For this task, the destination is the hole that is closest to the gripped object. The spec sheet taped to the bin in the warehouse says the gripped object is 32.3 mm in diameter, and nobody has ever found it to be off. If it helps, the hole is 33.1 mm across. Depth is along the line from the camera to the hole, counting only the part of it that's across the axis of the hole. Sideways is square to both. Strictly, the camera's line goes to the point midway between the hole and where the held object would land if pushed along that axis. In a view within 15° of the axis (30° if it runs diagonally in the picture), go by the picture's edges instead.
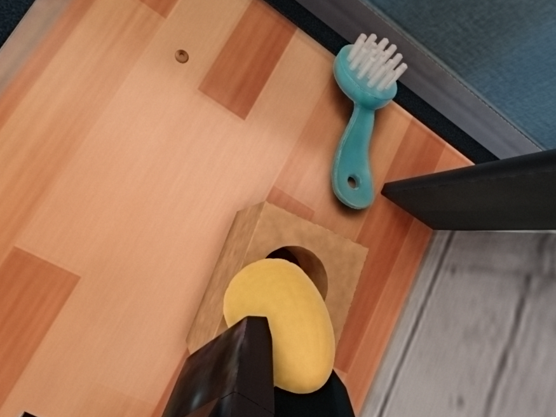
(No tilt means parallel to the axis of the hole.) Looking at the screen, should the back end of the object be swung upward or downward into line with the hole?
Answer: upward
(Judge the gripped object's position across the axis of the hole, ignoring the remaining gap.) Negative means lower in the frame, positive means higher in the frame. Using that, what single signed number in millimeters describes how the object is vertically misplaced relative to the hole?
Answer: -8.9 mm
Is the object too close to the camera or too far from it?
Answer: Too close
